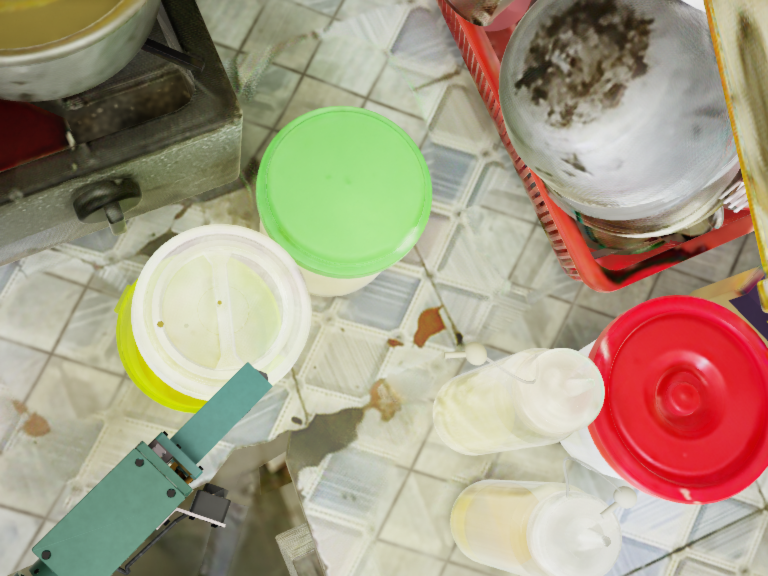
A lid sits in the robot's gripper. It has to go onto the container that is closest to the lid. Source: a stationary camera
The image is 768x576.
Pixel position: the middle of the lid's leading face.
(221, 314)
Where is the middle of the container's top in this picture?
(200, 330)
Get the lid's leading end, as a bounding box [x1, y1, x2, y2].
[131, 230, 308, 402]
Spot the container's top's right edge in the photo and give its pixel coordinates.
(281, 332)
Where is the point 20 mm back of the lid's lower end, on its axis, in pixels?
(224, 308)
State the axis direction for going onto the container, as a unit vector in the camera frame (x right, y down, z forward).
[-0.16, 0.18, 0.97]
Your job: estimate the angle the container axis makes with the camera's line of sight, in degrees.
8 degrees
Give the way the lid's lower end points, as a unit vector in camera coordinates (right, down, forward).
[-0.24, 0.24, 0.94]
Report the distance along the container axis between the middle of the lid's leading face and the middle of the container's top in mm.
Hard to tell when looking along the axis: about 0 to 41 mm. A side view would help.
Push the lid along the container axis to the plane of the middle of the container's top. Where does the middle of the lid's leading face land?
(222, 319)
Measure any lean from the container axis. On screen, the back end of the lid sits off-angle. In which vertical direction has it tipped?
Up
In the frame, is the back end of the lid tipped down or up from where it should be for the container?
up
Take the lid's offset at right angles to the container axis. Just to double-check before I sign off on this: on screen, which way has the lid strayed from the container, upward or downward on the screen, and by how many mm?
Upward, 8.5 mm
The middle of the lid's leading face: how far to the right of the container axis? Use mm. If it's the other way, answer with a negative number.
16.0
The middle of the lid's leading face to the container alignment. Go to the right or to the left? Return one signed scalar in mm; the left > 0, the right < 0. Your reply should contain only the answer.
16.0
